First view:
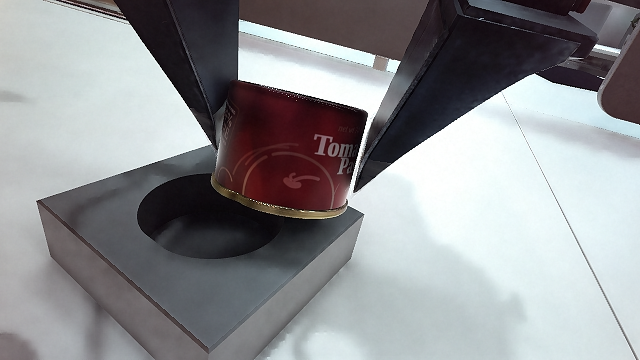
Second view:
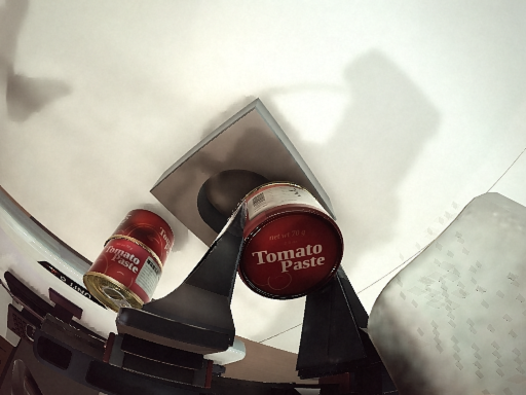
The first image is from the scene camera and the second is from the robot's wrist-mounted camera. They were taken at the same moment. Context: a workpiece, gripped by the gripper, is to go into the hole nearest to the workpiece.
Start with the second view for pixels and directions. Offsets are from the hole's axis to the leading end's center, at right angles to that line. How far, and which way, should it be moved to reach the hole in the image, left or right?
24.7 mm left

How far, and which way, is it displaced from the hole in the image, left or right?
24.7 mm right

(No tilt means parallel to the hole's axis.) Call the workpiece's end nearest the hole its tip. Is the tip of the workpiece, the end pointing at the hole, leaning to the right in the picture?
No

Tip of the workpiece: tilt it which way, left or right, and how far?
7° to the right

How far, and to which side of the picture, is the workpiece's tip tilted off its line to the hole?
7° to the left

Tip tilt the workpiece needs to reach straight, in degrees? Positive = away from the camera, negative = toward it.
-15°

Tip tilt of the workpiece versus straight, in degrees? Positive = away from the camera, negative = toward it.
+15°

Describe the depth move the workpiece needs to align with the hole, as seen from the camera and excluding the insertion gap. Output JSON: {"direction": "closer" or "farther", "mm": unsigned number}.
{"direction": "closer", "mm": 2.1}
